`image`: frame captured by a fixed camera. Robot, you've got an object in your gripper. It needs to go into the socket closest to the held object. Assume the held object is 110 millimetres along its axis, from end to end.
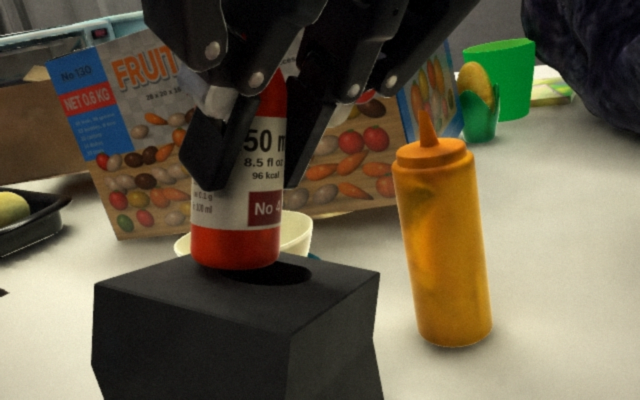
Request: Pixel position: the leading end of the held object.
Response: (235, 260)
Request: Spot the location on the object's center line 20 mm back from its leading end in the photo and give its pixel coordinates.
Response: (236, 207)
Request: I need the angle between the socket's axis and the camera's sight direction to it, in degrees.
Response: 74
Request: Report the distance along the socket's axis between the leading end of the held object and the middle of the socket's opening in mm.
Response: 3.1 mm
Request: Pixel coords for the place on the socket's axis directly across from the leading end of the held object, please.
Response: (265, 262)
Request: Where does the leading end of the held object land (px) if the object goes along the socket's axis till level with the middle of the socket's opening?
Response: (234, 269)
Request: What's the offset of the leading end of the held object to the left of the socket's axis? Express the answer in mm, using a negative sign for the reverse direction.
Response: 11.2
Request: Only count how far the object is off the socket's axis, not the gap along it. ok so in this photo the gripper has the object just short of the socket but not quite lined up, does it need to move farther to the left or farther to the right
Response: farther to the right
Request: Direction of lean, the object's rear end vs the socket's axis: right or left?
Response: Left
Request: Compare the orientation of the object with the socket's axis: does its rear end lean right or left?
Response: Left
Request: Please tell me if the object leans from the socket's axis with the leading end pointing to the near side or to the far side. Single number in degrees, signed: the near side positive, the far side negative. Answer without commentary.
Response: 1
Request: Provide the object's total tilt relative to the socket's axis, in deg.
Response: 3
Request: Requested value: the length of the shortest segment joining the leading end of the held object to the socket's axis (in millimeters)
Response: 11.3
